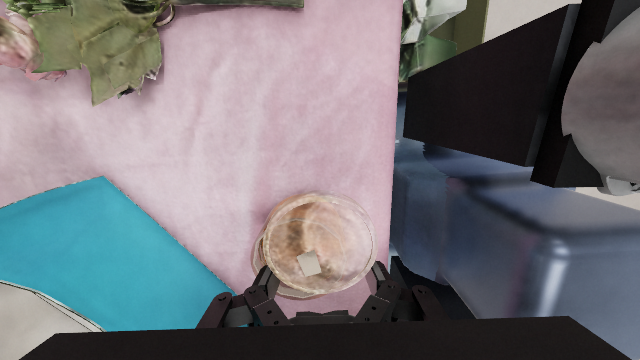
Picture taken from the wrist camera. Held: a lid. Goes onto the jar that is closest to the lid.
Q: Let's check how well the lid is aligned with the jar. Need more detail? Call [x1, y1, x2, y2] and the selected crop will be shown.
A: [230, 110, 460, 340]
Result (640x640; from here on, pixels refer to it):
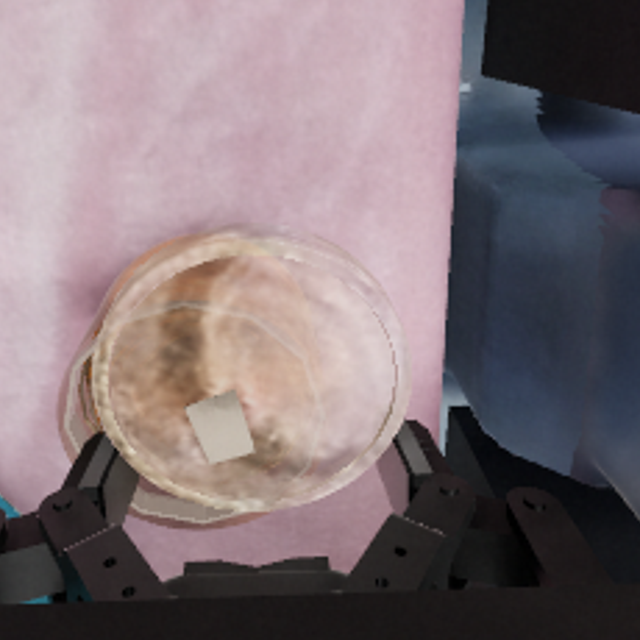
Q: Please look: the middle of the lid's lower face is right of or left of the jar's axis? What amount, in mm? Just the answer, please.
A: 16.0 mm right
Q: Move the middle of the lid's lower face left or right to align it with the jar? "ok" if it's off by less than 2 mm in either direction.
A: left
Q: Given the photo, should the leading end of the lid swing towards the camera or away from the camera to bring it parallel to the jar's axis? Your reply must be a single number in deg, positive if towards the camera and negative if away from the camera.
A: -0.6
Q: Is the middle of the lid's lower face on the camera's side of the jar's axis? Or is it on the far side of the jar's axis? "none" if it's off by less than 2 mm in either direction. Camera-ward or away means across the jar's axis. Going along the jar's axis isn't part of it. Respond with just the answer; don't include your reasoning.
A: camera's side
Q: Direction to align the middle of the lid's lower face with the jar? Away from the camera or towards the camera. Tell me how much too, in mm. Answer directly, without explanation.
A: 23.5 mm away
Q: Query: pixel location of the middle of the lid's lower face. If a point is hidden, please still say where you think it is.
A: [252, 364]
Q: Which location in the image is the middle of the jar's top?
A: [194, 420]
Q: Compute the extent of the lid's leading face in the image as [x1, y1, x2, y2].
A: [100, 222, 402, 485]
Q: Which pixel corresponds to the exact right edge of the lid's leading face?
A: [401, 374]
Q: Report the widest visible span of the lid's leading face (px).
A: 302
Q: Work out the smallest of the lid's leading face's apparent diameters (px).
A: 260
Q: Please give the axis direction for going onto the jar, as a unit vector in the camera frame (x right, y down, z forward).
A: [0.00, -0.29, 0.96]
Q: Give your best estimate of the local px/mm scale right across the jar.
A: 3.2
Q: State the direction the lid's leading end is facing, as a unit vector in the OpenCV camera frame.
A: [-0.01, -0.30, 0.95]
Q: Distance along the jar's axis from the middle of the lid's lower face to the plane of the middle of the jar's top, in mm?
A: 3.3 mm
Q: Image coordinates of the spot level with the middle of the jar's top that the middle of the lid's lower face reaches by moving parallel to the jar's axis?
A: [252, 358]
